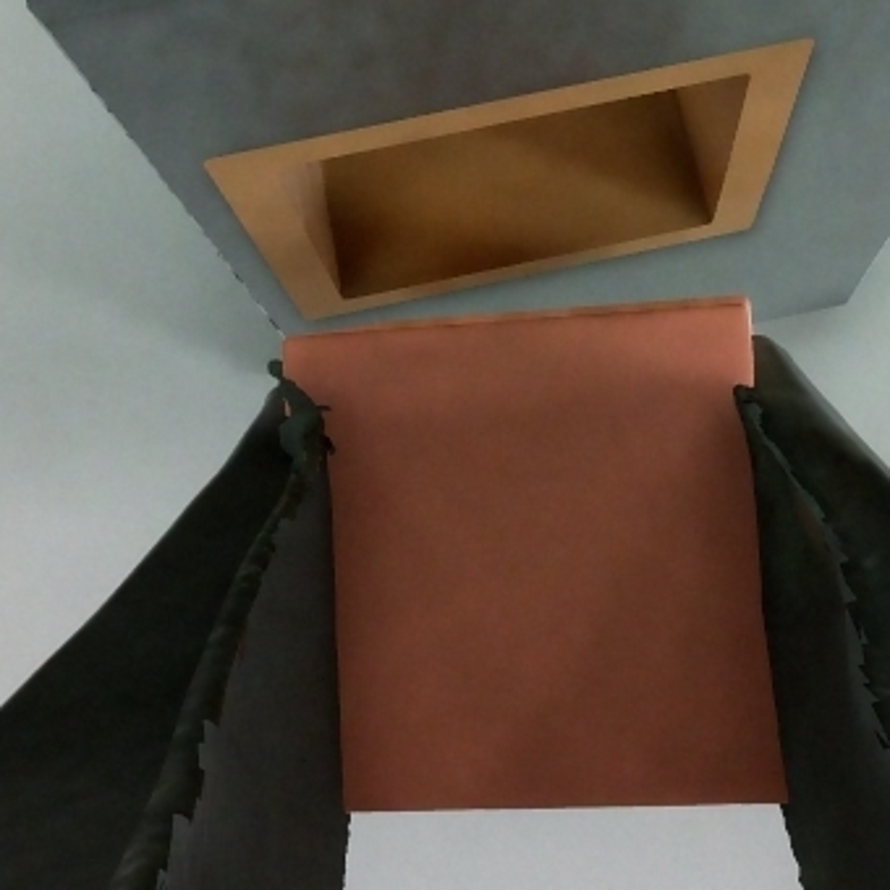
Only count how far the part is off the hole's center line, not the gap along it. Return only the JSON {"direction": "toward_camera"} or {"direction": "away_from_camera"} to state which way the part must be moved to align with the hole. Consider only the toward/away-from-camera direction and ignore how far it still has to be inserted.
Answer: {"direction": "toward_camera"}
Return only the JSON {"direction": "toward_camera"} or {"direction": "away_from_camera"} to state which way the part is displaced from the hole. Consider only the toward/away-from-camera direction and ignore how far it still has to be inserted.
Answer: {"direction": "away_from_camera"}
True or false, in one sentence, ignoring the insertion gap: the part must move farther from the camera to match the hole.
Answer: False, it must not move farther from the camera.
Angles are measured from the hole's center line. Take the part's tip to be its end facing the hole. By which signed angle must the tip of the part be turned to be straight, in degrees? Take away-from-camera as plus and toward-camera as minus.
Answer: +16°
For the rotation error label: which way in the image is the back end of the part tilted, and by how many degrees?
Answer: Left, 8°
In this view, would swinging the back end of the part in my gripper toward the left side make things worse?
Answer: Yes
